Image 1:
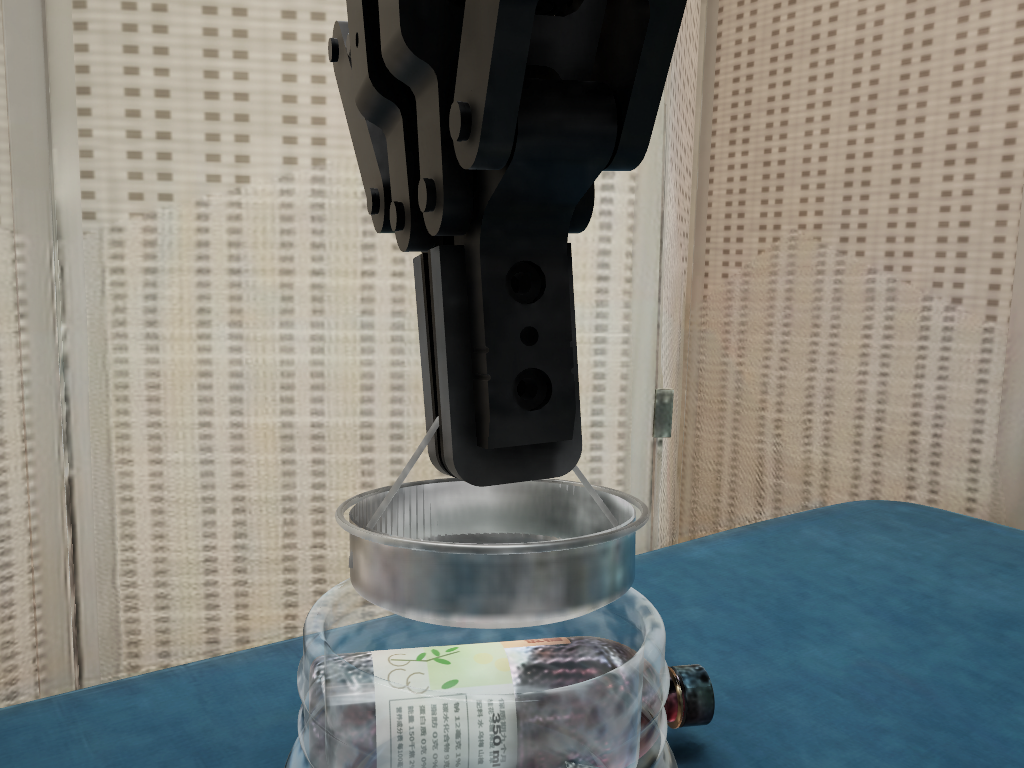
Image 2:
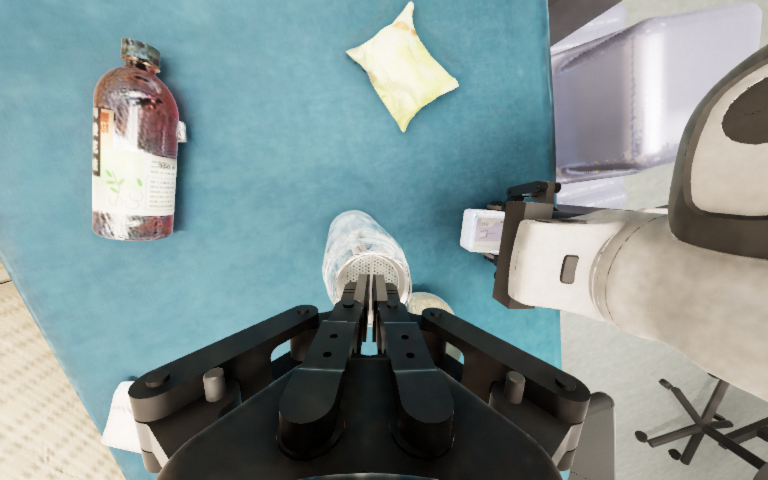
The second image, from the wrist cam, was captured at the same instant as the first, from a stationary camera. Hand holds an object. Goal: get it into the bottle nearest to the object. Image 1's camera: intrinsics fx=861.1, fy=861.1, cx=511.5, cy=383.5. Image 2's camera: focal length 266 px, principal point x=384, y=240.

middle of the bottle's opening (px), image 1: x=485, y=611
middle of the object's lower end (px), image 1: x=493, y=586
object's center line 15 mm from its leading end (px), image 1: x=493, y=497
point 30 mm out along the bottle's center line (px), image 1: x=489, y=435
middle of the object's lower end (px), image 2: x=371, y=282
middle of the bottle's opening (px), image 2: x=369, y=281
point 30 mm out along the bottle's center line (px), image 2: x=375, y=299
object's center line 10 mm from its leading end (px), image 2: x=372, y=287
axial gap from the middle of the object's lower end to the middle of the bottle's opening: 4.5 mm
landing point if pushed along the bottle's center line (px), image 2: x=370, y=280
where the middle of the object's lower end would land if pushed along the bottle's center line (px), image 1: x=492, y=612

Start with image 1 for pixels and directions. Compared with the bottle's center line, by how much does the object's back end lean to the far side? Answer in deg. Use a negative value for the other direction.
+4

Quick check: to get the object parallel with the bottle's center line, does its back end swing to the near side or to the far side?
near side

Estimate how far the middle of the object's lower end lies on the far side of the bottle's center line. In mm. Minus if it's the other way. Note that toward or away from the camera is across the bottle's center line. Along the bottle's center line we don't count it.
-0.4

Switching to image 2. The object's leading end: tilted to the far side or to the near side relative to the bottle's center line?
far side

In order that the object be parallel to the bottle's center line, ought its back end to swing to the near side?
no
